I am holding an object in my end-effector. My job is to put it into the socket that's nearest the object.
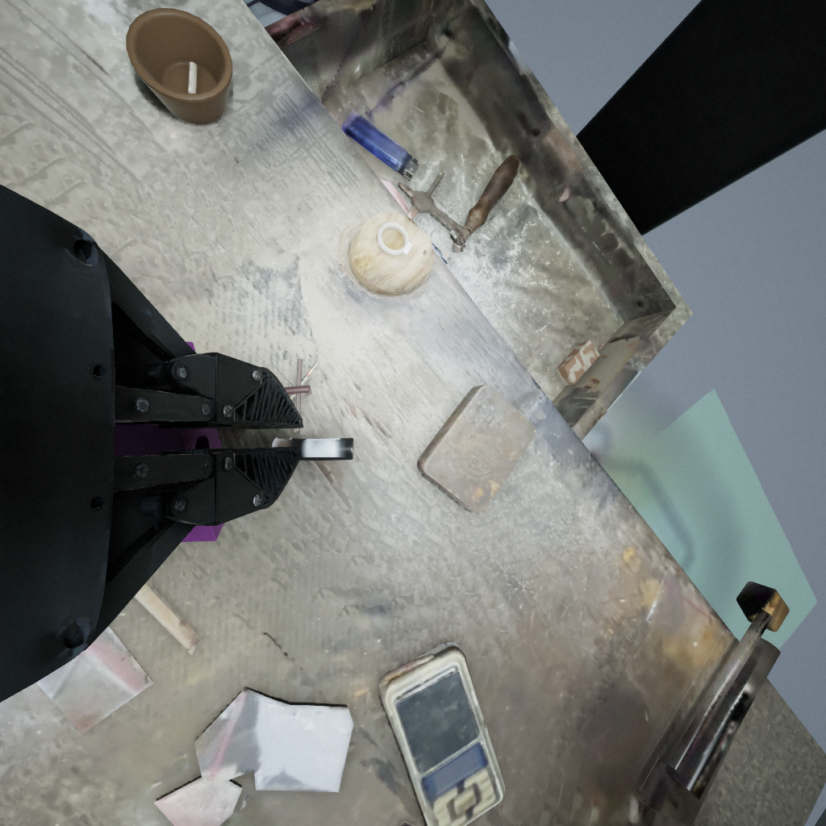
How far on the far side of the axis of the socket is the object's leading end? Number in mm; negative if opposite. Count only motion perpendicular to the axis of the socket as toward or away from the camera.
+6
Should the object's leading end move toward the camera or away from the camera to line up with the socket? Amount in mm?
Toward, 6 mm
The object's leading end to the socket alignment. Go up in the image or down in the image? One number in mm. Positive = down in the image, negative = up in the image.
0
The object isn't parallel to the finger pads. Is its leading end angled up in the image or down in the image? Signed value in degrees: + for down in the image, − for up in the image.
-2.1
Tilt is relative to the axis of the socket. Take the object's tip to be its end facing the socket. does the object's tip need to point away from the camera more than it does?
no
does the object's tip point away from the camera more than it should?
yes
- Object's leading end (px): (274, 448)
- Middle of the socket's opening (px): (202, 448)
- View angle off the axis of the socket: 65.6°
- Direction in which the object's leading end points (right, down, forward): [-1.00, -0.01, -0.03]
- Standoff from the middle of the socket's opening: 32 mm
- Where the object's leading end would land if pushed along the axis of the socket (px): (208, 449)
